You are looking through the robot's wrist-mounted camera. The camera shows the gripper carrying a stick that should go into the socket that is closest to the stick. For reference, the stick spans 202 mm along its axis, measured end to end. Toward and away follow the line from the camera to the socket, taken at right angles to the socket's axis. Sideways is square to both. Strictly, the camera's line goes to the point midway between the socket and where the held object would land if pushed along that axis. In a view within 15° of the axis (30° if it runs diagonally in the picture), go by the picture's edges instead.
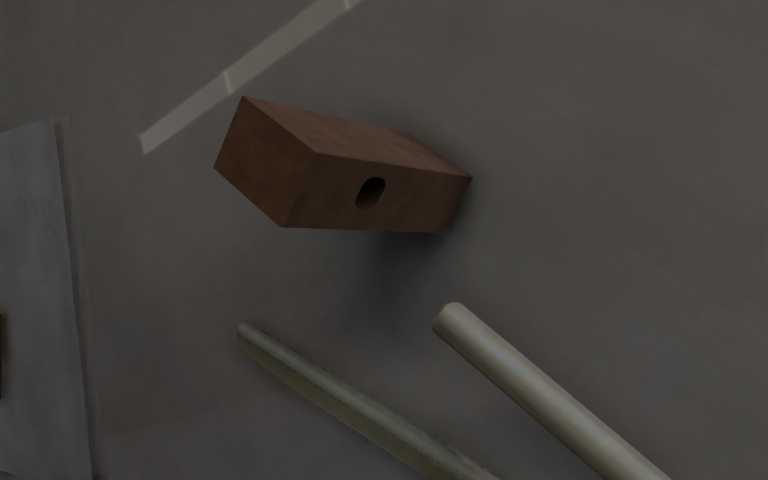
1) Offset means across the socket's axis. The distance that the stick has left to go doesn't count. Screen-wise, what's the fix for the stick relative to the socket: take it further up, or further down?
Take it further up on the screen.

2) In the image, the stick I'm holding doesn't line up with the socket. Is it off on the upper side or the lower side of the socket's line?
lower

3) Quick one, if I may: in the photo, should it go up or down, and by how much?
Up, 9 mm
